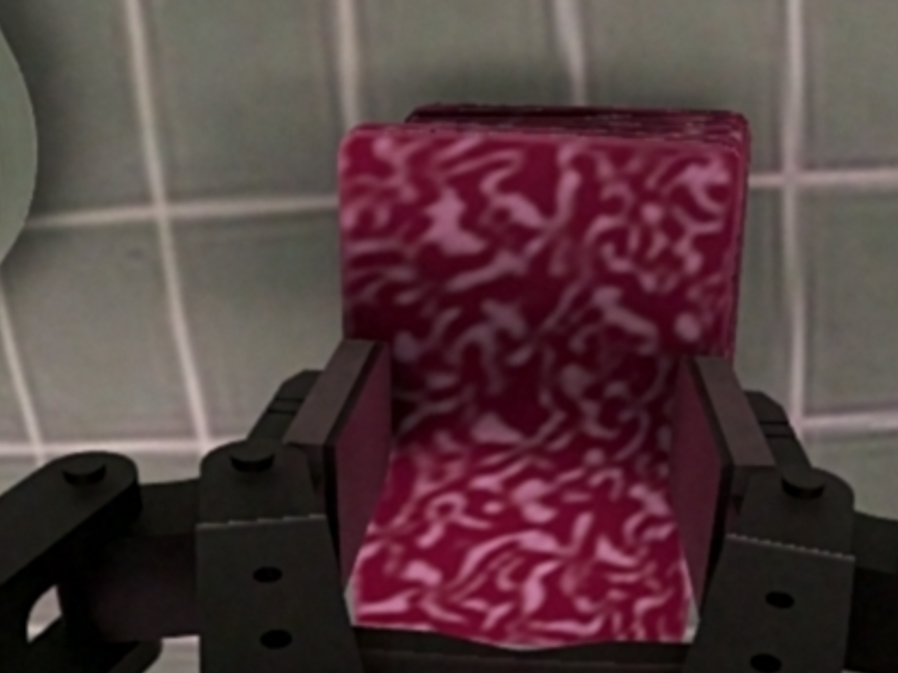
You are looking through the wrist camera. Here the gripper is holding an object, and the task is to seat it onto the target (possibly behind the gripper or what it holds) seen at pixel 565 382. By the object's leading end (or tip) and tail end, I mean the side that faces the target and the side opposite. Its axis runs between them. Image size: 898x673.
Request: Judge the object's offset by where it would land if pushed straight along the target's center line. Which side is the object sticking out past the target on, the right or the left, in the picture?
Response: left
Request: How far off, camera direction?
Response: 3.4 mm too close to the camera.
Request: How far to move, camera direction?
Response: 3.4 mm away from the camera.
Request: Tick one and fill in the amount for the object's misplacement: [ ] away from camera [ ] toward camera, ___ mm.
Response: Toward camera, 3.4 mm
